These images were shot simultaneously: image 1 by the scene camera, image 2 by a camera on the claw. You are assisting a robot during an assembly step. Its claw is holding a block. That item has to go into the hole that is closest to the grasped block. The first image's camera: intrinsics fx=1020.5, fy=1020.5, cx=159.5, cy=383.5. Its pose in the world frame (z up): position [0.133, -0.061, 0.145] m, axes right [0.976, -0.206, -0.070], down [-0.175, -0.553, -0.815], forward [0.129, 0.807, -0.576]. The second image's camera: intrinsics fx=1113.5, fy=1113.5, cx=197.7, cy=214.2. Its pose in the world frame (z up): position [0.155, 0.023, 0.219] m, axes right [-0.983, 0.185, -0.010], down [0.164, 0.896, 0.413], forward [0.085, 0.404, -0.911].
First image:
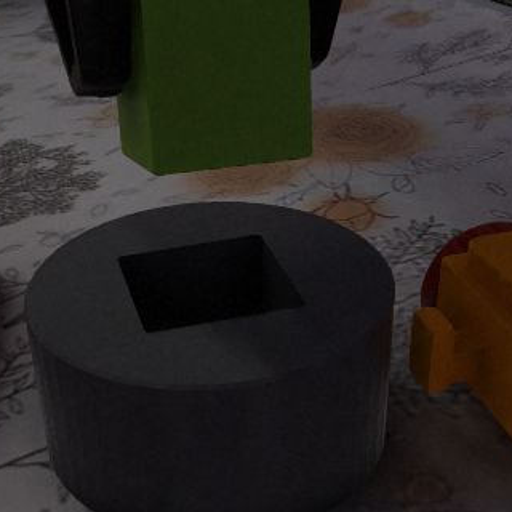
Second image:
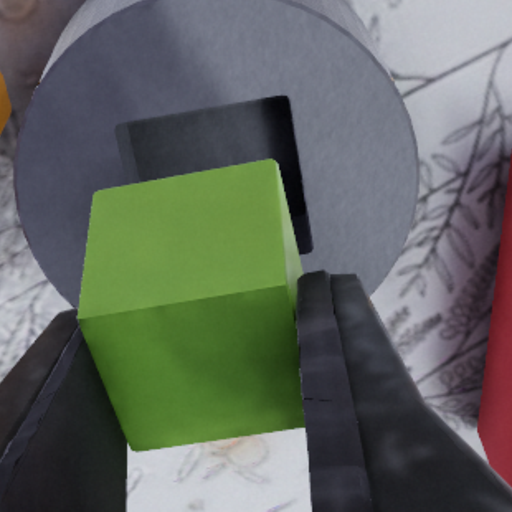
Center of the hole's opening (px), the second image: (216, 190)
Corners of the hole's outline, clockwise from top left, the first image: (116, 257), (260, 233), (307, 305), (145, 333)
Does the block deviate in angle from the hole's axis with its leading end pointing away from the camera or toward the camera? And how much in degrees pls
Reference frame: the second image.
Toward, 14.2 degrees
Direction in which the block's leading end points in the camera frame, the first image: [0.08, 0.93, 0.36]
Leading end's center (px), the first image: (212, 157)
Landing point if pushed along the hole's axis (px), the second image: (204, 177)
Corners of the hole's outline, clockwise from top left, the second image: (112, 124), (288, 93), (314, 252), (148, 279)
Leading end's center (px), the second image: (203, 242)
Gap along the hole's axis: 24 mm
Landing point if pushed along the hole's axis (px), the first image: (218, 285)
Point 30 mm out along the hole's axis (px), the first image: (198, 113)
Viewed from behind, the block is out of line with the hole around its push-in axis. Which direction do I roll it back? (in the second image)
Clockwise
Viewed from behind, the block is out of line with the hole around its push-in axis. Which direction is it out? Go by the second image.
Counterclockwise
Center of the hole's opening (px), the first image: (206, 280)
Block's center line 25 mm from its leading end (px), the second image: (203, 376)
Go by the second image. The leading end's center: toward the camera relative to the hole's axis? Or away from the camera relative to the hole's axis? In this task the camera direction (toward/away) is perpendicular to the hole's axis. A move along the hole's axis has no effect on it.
Toward
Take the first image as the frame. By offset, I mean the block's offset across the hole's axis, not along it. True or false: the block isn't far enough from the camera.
True
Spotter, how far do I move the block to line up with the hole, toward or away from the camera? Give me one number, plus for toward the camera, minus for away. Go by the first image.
-2 mm
